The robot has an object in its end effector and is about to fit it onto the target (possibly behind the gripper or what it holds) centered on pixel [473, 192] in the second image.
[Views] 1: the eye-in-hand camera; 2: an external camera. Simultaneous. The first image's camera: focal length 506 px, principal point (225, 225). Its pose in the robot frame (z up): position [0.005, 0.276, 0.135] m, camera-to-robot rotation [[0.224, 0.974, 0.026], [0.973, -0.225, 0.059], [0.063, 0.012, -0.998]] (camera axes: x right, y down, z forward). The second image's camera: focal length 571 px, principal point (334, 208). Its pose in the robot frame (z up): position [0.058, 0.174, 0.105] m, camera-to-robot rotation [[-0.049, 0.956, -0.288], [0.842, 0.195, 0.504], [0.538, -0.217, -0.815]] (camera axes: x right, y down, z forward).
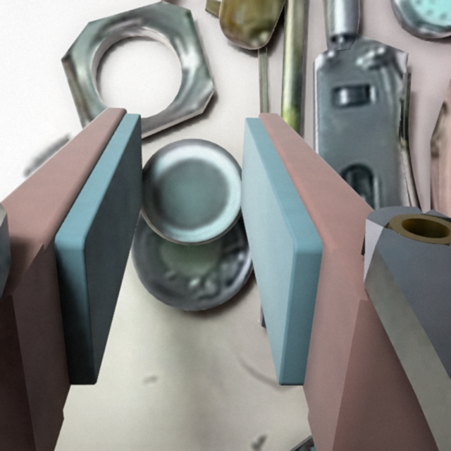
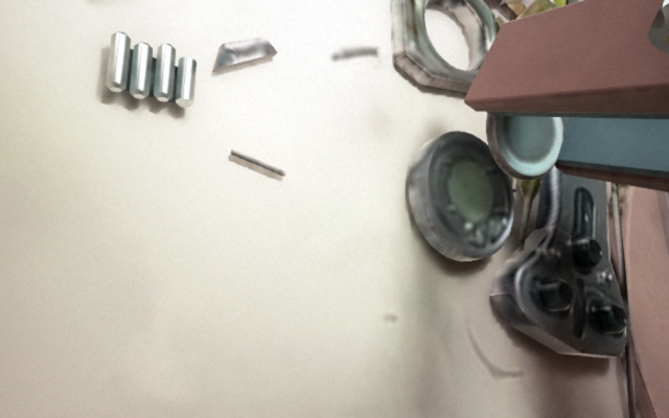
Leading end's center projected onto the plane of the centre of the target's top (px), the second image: (479, 148)
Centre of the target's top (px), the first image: (193, 245)
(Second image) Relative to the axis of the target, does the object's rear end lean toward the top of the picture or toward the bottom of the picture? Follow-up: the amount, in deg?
9.9° down
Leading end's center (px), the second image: (521, 131)
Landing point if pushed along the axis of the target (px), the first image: (192, 194)
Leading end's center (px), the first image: (192, 191)
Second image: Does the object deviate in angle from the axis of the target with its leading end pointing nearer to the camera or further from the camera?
Further
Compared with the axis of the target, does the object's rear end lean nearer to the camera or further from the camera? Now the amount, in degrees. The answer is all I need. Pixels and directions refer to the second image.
8.5° nearer
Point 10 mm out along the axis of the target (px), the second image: (504, 181)
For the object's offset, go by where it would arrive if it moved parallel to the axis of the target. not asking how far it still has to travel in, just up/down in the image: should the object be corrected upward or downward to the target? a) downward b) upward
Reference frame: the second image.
a
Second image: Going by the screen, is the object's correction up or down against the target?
The correction is down on the screen.
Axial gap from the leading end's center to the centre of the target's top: 1.3 cm
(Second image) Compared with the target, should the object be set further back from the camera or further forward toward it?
Further forward
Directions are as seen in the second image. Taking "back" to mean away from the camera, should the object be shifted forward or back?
forward
